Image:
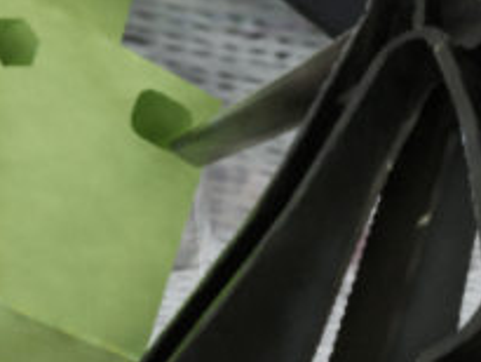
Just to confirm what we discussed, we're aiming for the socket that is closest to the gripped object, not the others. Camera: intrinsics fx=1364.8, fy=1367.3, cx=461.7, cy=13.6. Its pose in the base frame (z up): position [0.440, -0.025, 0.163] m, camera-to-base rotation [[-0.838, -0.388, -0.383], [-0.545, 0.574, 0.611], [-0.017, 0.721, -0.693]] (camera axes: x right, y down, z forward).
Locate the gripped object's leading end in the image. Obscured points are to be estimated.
(185, 155)
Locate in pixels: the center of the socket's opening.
(162, 121)
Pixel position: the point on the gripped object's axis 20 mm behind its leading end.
(302, 95)
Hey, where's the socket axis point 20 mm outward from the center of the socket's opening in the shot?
(249, 73)
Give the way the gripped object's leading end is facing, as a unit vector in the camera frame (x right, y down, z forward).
[-0.78, 0.40, 0.47]
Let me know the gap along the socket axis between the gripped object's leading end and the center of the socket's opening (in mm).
3.4 mm
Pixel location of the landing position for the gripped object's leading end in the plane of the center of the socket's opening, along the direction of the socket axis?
(171, 162)
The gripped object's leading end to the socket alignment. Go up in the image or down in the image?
up
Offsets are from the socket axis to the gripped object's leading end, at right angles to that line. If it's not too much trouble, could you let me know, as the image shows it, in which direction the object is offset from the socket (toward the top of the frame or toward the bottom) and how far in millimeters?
Toward the bottom of the frame, 5.2 mm
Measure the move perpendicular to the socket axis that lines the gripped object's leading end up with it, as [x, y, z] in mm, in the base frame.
[2.8, -1.5, -4.5]
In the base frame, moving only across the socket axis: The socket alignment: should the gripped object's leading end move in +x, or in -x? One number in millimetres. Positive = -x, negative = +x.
-2.8
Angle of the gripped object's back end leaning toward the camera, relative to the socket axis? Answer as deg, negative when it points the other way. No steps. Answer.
-14
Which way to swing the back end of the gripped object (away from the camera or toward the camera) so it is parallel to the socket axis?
toward
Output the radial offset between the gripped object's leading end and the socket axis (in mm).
5.5 mm
